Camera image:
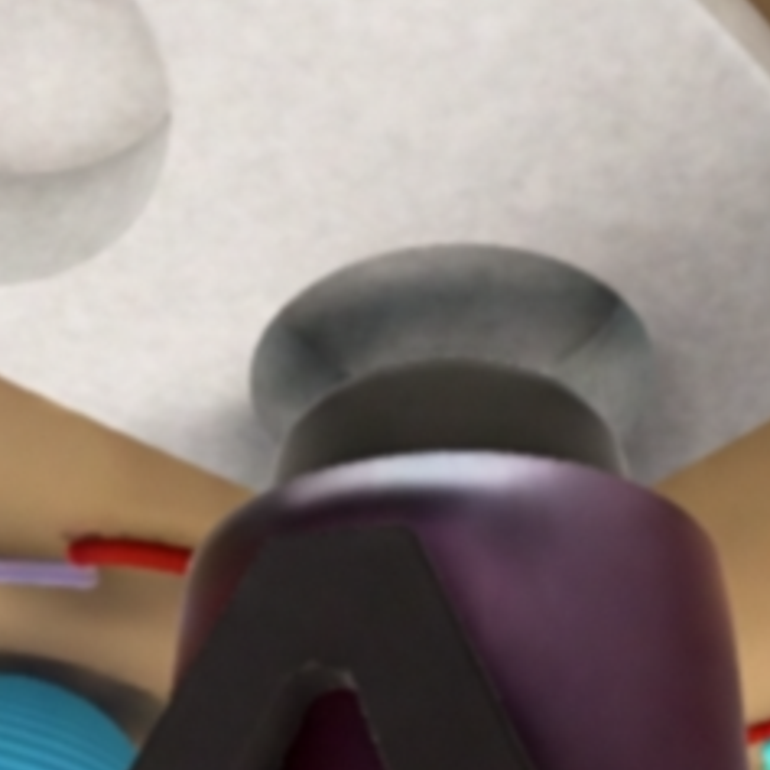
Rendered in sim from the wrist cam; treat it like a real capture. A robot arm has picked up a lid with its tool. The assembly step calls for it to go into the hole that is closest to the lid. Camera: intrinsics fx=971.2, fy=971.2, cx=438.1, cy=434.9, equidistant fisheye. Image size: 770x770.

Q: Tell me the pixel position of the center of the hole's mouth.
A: (452, 395)
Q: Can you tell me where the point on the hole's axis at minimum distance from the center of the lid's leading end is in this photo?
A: (452, 413)
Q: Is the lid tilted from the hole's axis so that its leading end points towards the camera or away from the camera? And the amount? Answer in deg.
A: 0°
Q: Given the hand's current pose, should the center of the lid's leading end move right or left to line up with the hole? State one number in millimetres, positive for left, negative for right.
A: -0.8
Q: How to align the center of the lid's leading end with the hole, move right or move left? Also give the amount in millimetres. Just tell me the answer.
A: 0.8 mm right
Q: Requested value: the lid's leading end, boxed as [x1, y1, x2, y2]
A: [285, 350, 611, 540]
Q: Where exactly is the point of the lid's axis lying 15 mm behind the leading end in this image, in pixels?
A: (448, 550)
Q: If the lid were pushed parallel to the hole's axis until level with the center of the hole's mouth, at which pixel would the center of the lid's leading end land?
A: (447, 440)
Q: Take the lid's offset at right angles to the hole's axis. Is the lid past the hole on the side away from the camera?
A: Yes
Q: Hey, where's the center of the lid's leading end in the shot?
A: (448, 458)
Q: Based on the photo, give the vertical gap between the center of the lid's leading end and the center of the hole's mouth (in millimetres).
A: 3.1
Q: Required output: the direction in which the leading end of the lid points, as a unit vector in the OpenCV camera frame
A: [0.00, -0.80, 0.59]
